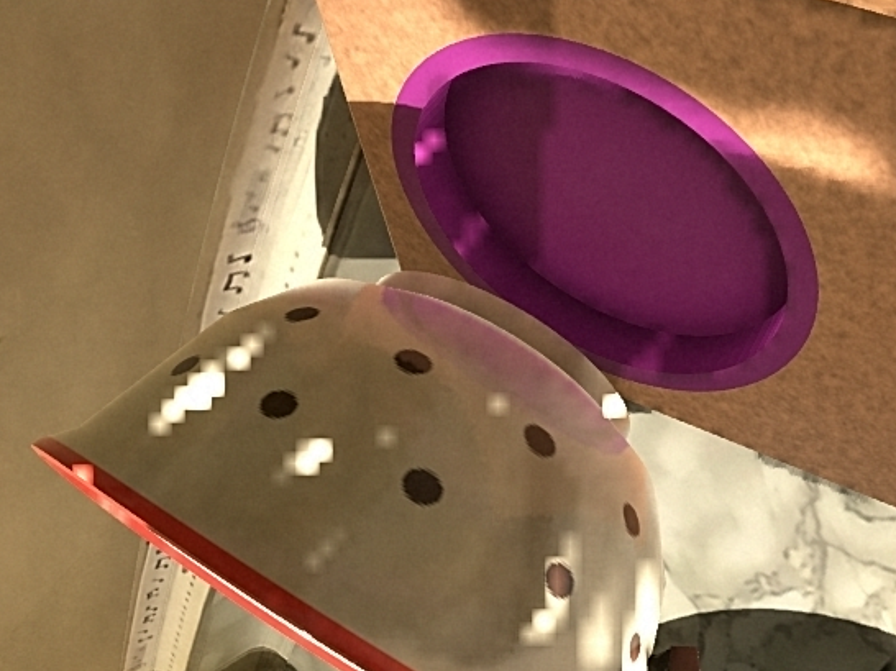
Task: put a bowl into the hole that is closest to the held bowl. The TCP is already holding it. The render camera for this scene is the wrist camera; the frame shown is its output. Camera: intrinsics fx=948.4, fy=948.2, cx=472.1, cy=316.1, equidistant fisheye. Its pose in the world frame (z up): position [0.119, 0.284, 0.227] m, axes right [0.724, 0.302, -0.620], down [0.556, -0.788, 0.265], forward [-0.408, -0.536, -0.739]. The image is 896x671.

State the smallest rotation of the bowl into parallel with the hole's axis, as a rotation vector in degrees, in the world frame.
[-5, -1, 1]

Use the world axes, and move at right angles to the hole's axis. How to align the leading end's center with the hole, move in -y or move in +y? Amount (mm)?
+y, 13.5 mm

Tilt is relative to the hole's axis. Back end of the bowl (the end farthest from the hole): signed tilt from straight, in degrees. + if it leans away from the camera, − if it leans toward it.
5°

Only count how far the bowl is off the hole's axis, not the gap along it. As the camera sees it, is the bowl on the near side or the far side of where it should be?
the far side

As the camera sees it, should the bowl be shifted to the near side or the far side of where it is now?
the near side

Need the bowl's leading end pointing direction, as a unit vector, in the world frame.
[-0.22, 0.55, -0.81]

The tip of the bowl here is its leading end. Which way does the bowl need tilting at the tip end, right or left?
Right

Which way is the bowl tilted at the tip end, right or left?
Left

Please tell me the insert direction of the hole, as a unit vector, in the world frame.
[-0.21, 0.47, -0.85]

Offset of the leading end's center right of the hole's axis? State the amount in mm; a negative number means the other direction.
-0.3
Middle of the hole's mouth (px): (589, 235)
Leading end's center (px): (497, 368)
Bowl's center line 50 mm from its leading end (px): (350, 601)
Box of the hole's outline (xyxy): [415, 61, 786, 373]
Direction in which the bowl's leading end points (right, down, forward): [0.50, -0.77, 0.39]
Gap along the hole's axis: 25.0 mm
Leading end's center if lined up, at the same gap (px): (522, 335)
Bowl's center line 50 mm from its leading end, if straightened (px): (342, 593)
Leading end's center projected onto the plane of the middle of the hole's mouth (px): (562, 272)
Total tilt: 5°
